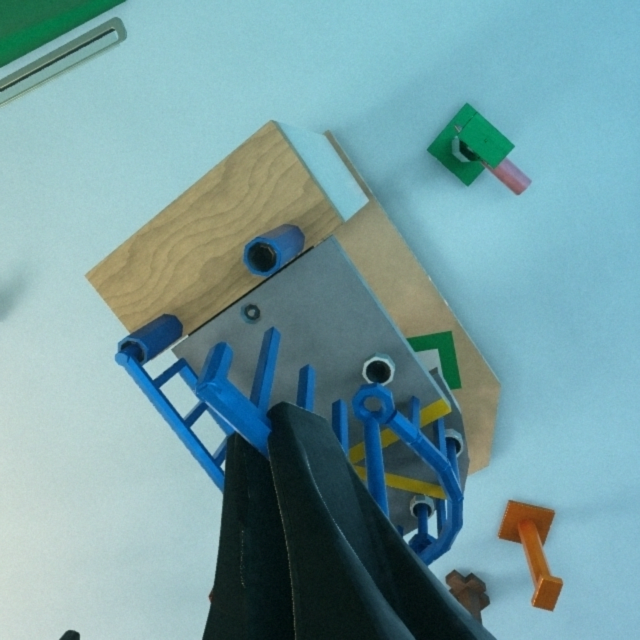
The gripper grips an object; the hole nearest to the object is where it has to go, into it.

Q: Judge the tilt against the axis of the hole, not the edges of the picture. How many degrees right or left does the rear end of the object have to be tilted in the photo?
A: 10° left.
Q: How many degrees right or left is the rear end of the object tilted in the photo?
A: 10° right.
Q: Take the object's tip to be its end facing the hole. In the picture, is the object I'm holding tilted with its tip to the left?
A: Yes
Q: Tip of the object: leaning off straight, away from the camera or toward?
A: Toward
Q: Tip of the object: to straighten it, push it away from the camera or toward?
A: Away
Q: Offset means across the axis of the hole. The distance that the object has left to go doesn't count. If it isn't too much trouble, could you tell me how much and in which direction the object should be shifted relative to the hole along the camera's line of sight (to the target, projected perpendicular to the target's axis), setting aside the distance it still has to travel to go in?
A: 1.7 mm toward the camera
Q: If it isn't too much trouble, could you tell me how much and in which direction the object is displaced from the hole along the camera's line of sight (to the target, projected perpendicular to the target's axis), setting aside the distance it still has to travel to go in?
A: 1.7 mm away from the camera
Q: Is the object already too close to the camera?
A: No
